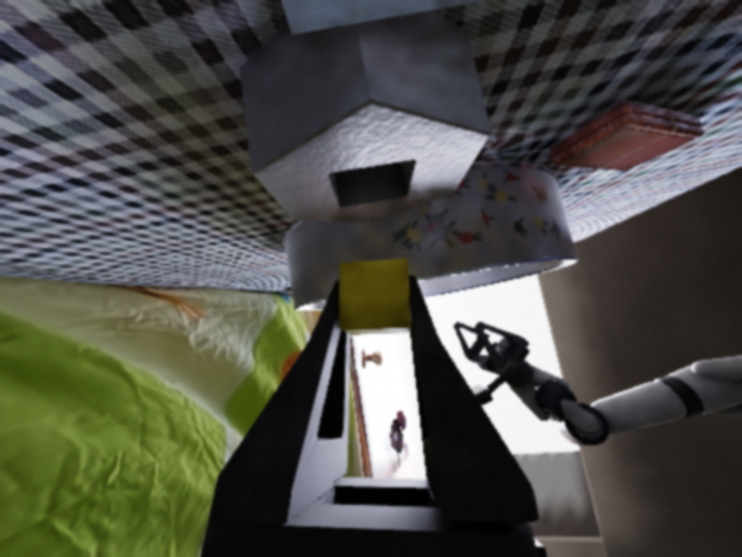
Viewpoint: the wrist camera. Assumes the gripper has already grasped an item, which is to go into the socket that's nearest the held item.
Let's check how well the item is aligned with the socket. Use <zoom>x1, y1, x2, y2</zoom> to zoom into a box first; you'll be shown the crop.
<zoom>260, 140, 500, 380</zoom>
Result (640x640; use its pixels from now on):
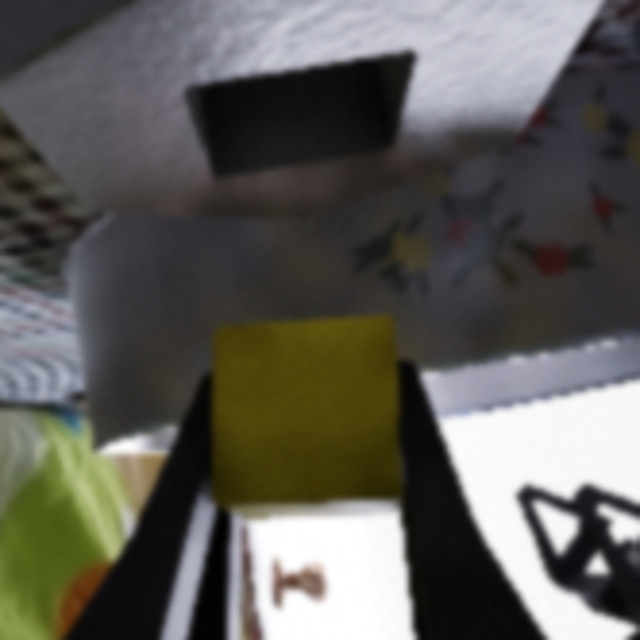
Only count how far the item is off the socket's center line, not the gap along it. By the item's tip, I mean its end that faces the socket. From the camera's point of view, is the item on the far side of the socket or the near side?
The far side
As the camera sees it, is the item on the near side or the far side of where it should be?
the far side
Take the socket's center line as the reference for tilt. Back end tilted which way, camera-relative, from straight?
Toward the camera.
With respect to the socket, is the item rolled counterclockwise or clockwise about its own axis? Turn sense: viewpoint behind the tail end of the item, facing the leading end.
Counterclockwise
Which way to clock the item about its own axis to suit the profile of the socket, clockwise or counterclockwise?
Clockwise
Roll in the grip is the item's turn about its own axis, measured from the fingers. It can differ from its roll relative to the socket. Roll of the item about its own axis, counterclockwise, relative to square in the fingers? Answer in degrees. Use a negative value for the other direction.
0
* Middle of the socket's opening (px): [301, 122]
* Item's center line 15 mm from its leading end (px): [313, 434]
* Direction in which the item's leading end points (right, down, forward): [-0.03, -0.96, 0.27]
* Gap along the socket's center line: 29.6 mm
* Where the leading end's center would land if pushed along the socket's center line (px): [282, 174]
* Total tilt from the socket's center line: 11°
